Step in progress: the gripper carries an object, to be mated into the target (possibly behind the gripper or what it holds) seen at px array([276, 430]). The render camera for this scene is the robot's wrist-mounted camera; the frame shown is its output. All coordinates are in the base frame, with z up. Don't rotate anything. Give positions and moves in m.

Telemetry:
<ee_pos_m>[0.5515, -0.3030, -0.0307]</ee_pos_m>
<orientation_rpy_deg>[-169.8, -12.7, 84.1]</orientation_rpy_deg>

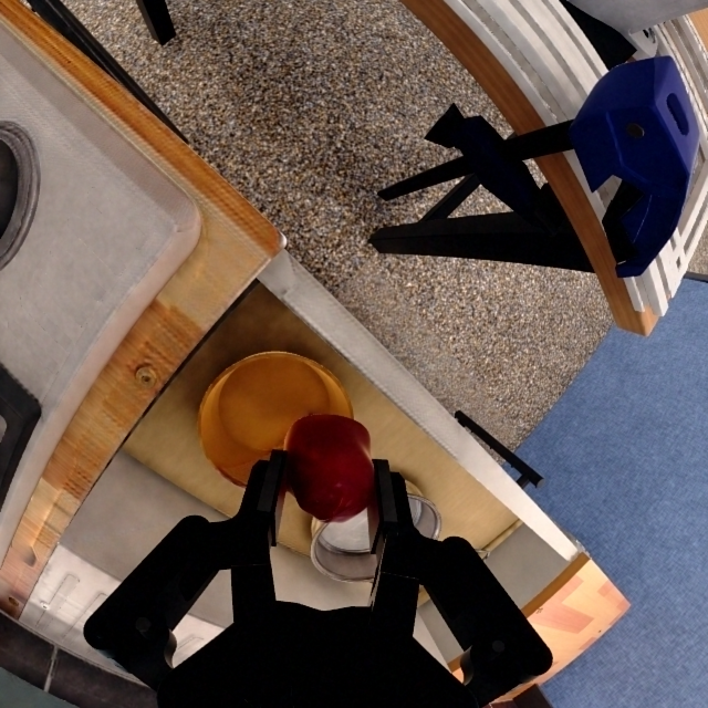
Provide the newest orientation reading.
[-169.8, -12.7, 84.1]
